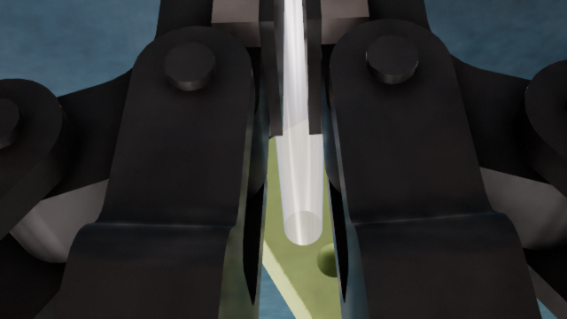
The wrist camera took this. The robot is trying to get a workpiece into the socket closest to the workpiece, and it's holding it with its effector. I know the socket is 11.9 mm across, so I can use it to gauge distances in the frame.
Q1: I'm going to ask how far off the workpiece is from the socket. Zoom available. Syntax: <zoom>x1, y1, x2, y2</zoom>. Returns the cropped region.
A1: <zoom>200, 119, 400, 319</zoom>
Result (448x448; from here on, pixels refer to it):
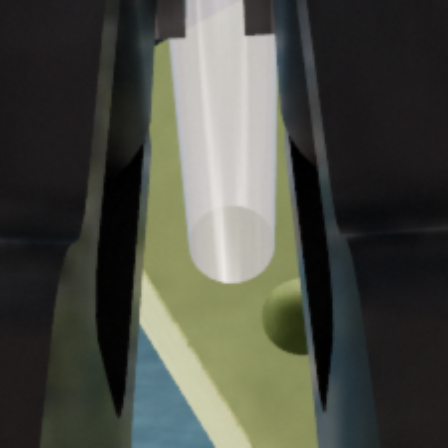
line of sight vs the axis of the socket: 23°
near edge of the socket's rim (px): (308, 355)
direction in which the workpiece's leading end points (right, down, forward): [0.04, 0.52, 0.85]
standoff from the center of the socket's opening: 26.7 mm
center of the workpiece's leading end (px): (231, 243)
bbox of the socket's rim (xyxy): [262, 278, 344, 355]
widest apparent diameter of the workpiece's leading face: 86 px
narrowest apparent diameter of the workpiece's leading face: 77 px
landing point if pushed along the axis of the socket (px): (245, 324)

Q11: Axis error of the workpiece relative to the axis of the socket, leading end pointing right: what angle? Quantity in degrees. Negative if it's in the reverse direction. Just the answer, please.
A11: -3

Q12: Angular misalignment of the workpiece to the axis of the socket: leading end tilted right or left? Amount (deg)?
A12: left, 3°
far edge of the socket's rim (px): (297, 278)
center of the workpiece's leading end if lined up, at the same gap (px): (296, 234)
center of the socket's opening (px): (303, 316)

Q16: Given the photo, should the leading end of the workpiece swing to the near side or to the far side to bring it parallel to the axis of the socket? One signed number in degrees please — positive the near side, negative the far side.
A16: 1

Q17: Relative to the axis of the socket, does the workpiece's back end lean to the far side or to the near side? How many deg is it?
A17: near side, 1°
